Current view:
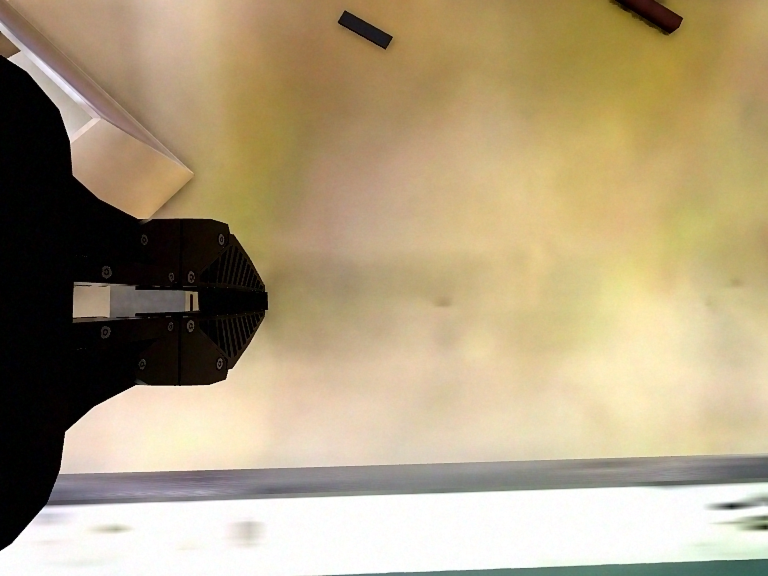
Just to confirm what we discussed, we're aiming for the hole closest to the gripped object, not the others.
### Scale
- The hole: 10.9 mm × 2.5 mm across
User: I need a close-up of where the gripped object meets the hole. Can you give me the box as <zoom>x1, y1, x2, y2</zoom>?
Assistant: <zoom>160, 230, 270, 340</zoom>
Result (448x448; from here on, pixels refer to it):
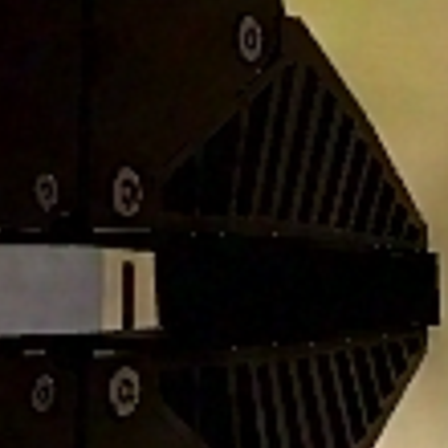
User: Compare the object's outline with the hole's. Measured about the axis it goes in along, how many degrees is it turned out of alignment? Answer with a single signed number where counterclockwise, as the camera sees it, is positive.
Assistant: +11 degrees
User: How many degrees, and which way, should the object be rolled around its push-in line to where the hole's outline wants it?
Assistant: 11° clockwise.
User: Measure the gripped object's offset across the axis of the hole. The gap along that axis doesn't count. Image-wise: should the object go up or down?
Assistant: Down
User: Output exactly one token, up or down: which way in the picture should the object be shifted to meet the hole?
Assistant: down
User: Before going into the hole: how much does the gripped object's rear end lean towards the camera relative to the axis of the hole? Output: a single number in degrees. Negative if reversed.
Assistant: 1
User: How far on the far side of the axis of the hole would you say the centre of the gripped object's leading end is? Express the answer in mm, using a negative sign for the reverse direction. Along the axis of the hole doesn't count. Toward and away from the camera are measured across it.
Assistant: -2.4
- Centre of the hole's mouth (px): (128,308)
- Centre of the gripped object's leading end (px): (157,288)
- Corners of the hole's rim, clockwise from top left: (123,268), (132,269), (132,348), (123,348)
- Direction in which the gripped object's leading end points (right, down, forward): [-1.00, 0.00, -0.01]
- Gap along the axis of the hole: 5.0 mm
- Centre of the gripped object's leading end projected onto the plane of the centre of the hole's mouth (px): (119,289)
